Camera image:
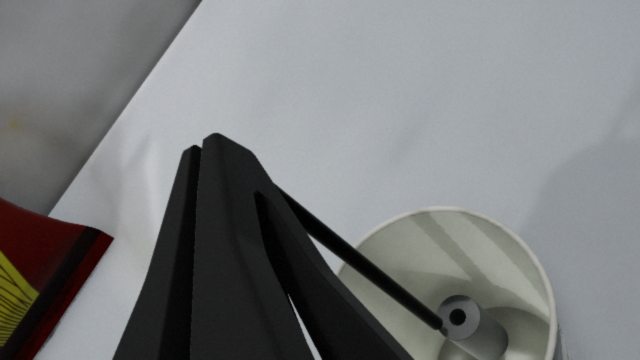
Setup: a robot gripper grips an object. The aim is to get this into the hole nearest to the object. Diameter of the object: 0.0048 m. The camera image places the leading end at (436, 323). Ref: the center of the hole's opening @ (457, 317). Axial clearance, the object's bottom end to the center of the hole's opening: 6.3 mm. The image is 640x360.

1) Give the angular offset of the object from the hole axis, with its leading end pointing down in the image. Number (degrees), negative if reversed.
+4
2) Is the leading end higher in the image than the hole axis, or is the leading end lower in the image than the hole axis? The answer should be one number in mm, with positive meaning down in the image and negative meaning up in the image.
+3.0
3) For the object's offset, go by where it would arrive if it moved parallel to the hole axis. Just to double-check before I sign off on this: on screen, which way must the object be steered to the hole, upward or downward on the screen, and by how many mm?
Upward, 3.0 mm
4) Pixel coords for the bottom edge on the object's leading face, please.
(436, 330)
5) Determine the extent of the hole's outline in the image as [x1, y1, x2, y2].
[449, 308, 465, 325]
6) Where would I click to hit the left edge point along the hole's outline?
(449, 318)
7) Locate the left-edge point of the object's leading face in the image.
(429, 324)
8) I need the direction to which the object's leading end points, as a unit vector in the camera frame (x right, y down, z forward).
[0.53, 0.48, 0.70]
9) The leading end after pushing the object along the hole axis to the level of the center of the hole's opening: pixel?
(442, 327)
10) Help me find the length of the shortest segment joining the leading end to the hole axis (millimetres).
6.5 mm
